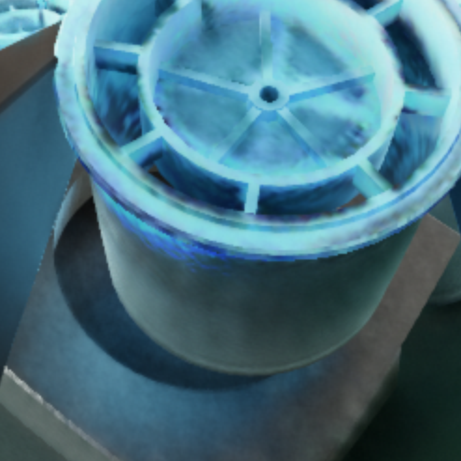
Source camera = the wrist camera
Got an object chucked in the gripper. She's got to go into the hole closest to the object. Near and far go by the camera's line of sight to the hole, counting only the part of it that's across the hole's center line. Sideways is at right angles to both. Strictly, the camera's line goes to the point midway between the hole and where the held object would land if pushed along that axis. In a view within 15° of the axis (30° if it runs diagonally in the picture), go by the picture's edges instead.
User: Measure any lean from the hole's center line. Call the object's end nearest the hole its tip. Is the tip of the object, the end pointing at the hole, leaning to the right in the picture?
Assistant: Yes
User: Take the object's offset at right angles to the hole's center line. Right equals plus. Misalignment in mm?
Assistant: 7 mm
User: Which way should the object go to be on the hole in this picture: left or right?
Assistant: left
